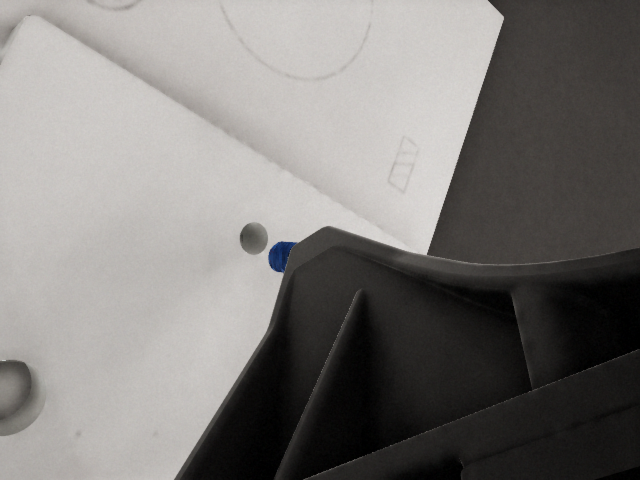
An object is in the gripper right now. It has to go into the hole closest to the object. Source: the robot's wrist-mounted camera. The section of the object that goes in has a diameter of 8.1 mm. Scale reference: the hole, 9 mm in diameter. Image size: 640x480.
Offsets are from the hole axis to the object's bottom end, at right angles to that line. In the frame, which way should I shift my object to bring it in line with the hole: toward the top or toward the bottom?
top

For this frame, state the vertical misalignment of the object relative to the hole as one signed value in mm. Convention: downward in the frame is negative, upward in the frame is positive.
-5 mm

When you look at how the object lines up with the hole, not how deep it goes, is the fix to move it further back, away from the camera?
Yes

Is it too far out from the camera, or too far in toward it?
Too far in toward the camera, 1 mm.

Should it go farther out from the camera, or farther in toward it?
Farther out from the camera, 1 mm.
